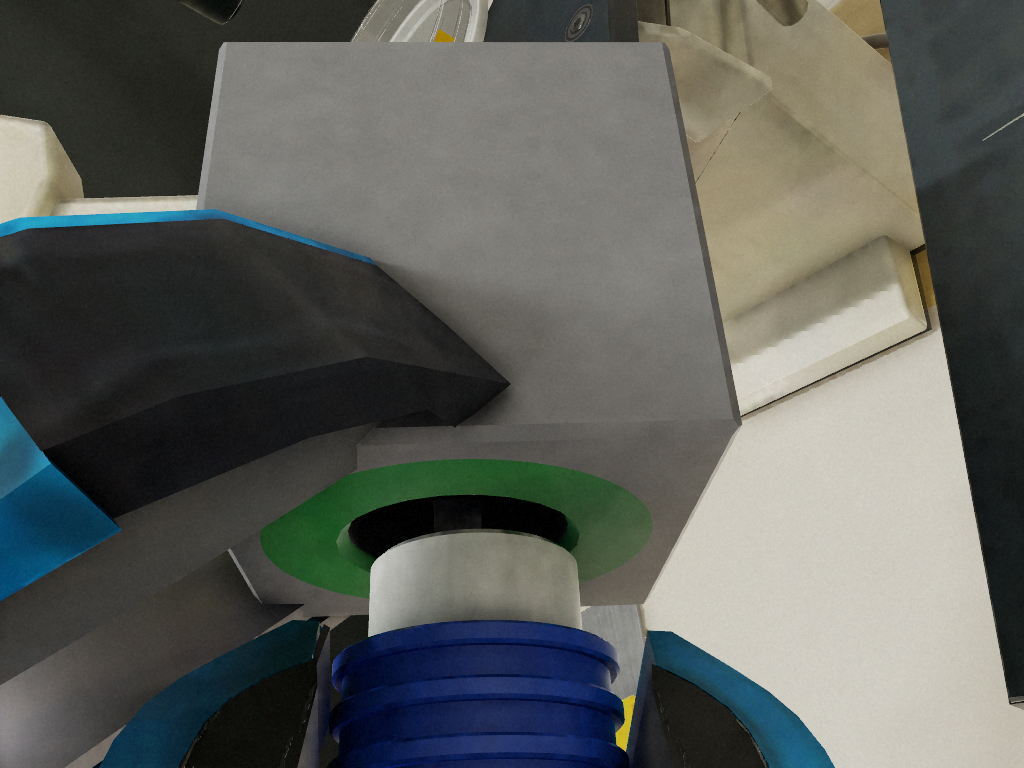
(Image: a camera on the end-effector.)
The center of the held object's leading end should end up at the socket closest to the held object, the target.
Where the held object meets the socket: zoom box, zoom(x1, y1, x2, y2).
zoom(210, 258, 720, 768)
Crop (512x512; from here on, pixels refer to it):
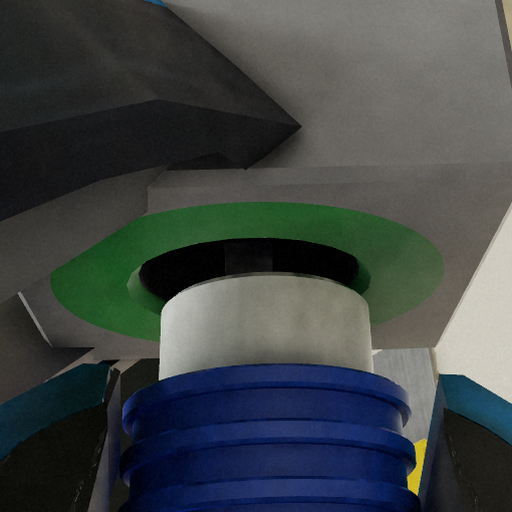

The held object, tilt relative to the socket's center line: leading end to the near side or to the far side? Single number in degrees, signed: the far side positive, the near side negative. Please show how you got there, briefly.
Leading end at x=265, y=309
20 mm back along its center line: x=268, y=440
If it were straight, that would be at x=271, y=441
The difference has a component of 0.6 px to the near side
At about 1.53 px/mm, that's 0.6 / 1.53 = 0.4 mm
Its tail end leans asin(0.4 / 20) = 1° that way, so its leading end points to the far side
So: 1

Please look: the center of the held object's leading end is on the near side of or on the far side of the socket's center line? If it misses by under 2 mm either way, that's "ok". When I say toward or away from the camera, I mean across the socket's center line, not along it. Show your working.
Leading end at x=265, y=309, socket at x=248, y=285
Gap along the axis ≈ 1.3 mm
Pushed straight in, it lands at x=265, y=301
Its miss has a component of 16.8 px to the far side
Scale that way ≈ 2.31 px/mm
Offset = 16.8 / 2.31 = 7.3 mm
So: Far side

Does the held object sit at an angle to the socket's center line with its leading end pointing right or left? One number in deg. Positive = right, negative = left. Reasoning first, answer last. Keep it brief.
Leading end at x=265, y=309
20 mm back along its center line: x=268, y=440
If it were straight, that would be at x=271, y=441
The difference has a component of 3.2 px left
At about 6.9 px/mm, that's 3.2 / 6.9 = 0.5 mm
Its tail end leans asin(0.5 / 20) = 1° that way, so its leading end points right
So: 1

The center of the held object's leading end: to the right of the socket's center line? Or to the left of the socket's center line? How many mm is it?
2.4 mm right

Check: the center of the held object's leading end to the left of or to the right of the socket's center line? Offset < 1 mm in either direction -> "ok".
Right

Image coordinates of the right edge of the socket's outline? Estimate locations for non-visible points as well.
x=364, y=279

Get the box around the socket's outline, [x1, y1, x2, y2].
[131, 238, 363, 323]

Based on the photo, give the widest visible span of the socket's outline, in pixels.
232

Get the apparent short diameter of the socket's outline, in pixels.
84

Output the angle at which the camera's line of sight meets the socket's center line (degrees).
69

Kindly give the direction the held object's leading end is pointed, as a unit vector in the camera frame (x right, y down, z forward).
[-0.04, -0.86, 0.52]
